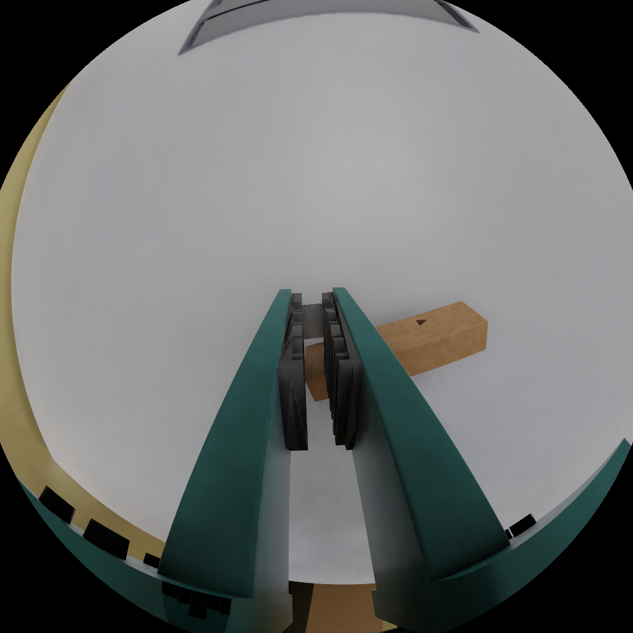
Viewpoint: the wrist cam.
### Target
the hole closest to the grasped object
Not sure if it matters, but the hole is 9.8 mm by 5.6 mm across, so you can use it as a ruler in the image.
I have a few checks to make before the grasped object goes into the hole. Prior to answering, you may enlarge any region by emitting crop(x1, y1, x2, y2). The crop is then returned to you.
crop(270, 280, 370, 380)
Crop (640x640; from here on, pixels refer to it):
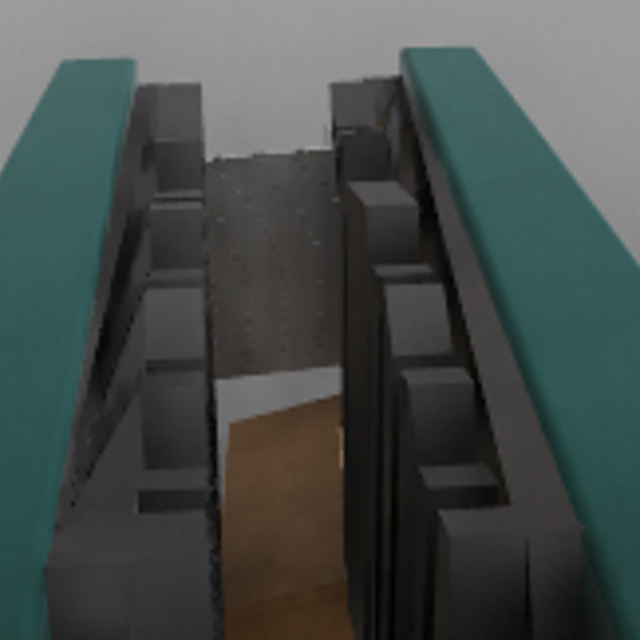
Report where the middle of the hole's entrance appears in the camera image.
(416, 424)
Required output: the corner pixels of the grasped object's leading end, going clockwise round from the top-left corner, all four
(185, 343), (330, 326), (348, 364), (196, 382)
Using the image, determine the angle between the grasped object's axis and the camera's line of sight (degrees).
60.6
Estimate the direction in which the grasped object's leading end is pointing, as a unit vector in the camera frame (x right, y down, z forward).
[0.02, 0.91, 0.42]
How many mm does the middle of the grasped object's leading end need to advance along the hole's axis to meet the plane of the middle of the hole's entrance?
7.9 mm
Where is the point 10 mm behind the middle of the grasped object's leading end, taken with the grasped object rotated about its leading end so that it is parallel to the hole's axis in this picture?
(209, 205)
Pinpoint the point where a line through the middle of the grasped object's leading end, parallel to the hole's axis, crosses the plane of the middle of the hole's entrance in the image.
(306, 460)
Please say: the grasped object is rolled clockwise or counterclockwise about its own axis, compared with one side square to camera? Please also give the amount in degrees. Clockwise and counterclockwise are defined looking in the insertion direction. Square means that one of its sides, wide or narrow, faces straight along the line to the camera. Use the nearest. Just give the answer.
9.5° counterclockwise
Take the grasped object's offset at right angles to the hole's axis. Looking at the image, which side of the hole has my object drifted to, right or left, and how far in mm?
Left, 7.1 mm
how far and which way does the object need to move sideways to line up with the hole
7.1 mm right
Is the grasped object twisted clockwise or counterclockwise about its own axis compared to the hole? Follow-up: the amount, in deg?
12.0° counterclockwise
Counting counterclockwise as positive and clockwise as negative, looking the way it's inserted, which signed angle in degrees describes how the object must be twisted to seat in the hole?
-12.0°
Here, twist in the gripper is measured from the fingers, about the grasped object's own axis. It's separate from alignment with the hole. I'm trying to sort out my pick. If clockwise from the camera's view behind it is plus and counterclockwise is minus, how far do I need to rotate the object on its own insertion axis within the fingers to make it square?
8.8°
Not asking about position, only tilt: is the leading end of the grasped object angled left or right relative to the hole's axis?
left
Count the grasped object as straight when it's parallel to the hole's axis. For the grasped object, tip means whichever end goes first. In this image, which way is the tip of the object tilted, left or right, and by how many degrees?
Left, 16.6 degrees
